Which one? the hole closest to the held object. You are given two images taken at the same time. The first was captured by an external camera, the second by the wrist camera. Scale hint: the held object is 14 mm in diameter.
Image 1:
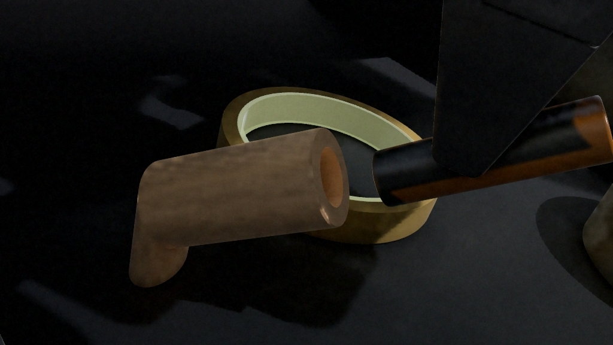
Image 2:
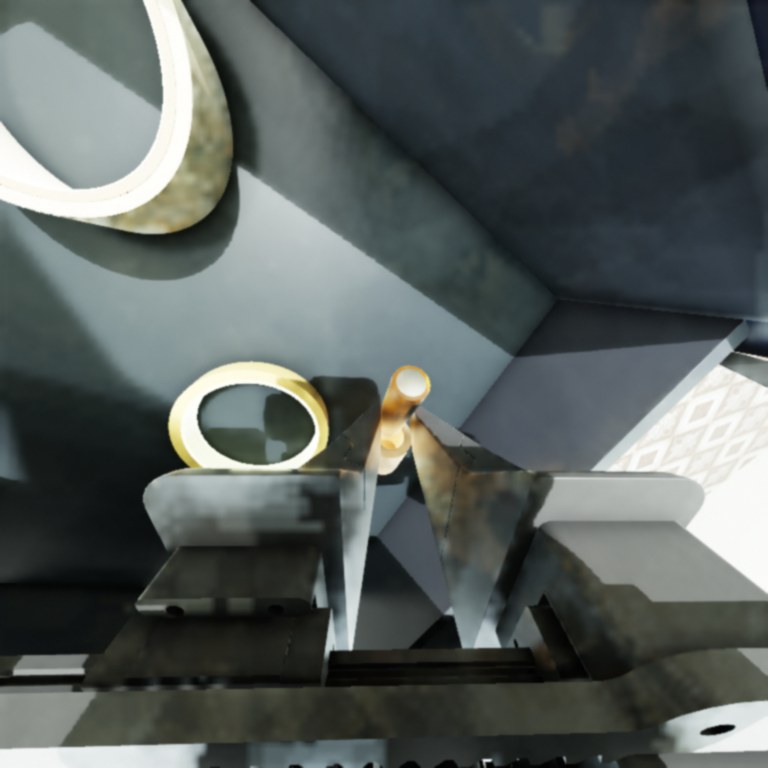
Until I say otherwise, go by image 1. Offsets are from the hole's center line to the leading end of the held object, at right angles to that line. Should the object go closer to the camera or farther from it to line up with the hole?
Closer

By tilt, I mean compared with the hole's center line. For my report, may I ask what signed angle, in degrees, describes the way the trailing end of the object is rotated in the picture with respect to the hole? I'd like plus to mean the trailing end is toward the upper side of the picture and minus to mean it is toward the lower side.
+4°

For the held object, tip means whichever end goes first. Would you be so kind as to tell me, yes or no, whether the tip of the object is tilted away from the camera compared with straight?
Yes

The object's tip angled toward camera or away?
away

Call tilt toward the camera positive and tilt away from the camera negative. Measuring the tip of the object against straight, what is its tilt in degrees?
-4°

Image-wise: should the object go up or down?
Up
